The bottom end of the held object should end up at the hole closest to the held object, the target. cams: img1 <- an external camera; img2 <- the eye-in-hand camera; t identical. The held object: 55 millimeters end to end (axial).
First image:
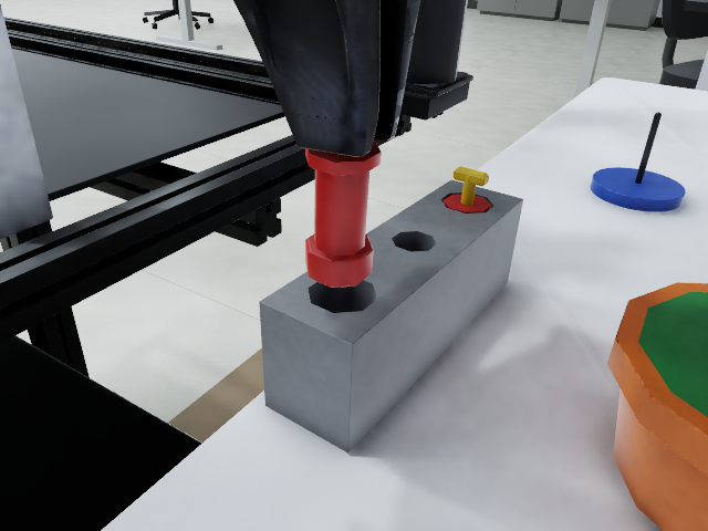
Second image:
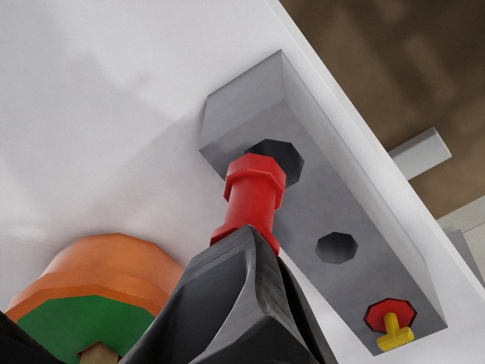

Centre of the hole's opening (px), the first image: [342, 293]
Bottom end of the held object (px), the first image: [338, 270]
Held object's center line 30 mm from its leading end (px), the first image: [341, 180]
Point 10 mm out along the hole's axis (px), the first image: [343, 266]
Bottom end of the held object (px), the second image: [255, 177]
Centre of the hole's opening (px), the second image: [272, 166]
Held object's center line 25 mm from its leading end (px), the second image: [248, 223]
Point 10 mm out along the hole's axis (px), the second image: [272, 182]
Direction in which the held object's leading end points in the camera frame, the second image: [0.11, -0.55, 0.83]
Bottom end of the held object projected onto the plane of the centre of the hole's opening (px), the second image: [256, 157]
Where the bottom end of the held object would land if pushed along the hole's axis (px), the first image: [337, 304]
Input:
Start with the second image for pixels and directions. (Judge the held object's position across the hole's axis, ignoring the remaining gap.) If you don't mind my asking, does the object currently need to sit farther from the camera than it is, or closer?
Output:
farther
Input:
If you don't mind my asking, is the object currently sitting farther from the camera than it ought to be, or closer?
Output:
closer
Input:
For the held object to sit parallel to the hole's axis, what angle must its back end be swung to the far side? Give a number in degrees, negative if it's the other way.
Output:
0.9
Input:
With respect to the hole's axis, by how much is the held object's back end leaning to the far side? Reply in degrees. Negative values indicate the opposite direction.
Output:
-0.9
